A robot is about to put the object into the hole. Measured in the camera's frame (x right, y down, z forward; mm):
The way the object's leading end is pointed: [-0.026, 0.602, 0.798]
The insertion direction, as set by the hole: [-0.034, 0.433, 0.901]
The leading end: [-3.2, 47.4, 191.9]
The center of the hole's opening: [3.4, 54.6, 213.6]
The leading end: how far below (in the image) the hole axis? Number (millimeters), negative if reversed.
2.9
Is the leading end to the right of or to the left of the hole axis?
Left
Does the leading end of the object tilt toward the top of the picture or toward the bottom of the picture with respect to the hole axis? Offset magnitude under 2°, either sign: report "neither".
Down
